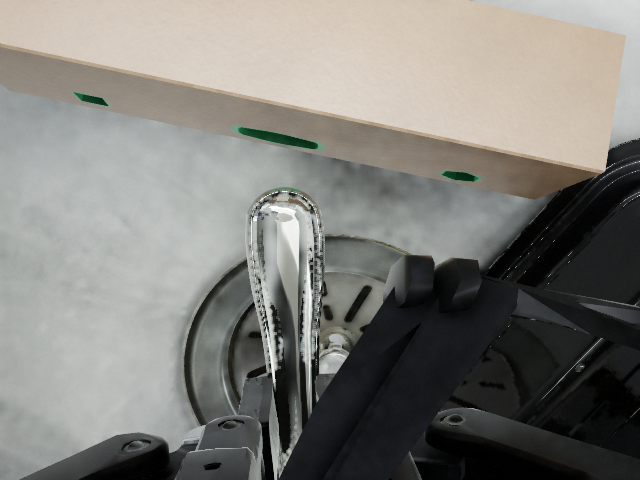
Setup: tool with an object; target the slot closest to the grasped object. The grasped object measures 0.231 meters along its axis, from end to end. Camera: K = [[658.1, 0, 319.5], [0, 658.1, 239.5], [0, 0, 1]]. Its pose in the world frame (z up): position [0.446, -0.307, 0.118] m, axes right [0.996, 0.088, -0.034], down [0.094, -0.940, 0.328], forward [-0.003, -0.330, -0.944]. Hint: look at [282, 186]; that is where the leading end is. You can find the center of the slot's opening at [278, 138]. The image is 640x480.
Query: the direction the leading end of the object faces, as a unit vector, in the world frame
[-0.15, 0.96, -0.25]
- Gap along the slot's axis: 13.0 mm
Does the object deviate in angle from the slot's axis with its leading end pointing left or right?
Left
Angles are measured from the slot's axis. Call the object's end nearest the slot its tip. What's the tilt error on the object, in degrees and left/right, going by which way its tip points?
15° left
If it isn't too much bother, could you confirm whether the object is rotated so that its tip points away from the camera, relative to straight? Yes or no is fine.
No
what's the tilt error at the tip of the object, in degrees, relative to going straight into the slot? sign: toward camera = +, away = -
+9°
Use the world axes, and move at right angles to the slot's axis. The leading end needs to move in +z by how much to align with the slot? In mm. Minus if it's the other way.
-2.4
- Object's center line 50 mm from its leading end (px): [292, 374]
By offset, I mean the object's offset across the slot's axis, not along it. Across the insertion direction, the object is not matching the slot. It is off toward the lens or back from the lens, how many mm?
Toward the lens, 2.8 mm.
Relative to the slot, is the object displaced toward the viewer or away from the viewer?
Toward the viewer
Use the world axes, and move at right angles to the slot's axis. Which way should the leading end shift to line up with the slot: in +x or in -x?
-x
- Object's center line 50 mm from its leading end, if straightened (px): [243, 377]
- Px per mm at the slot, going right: 3.8
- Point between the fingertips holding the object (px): [295, 411]
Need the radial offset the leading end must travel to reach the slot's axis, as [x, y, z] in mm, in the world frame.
[-3.8, -0.7, -2.4]
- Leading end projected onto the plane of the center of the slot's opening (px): [292, 138]
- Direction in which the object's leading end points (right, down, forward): [-0.05, -1.00, -0.08]
